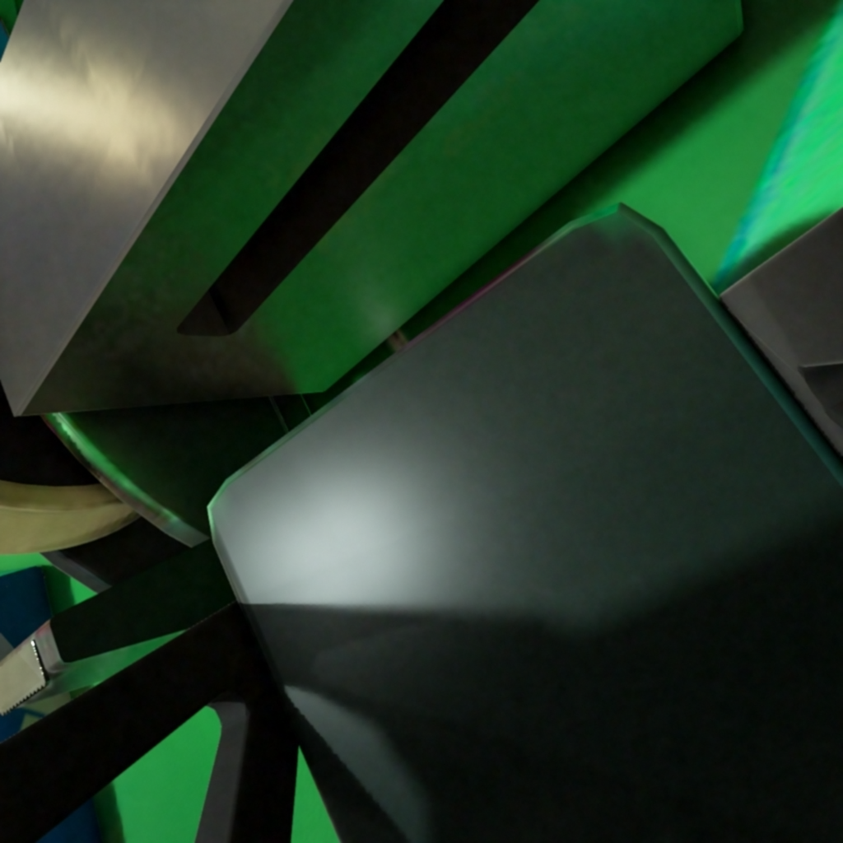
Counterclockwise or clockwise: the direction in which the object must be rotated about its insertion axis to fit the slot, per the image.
counterclockwise

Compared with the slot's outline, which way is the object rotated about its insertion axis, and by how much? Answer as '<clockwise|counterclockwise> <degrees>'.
clockwise 12

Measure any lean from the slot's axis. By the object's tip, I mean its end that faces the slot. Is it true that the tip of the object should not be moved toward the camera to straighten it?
No

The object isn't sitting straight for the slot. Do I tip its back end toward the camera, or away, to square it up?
Away

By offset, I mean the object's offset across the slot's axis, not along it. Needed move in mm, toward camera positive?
3.1 mm

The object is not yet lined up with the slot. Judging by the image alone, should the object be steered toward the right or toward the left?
Toward the right

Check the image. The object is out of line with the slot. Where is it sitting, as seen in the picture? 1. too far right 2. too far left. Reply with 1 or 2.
2
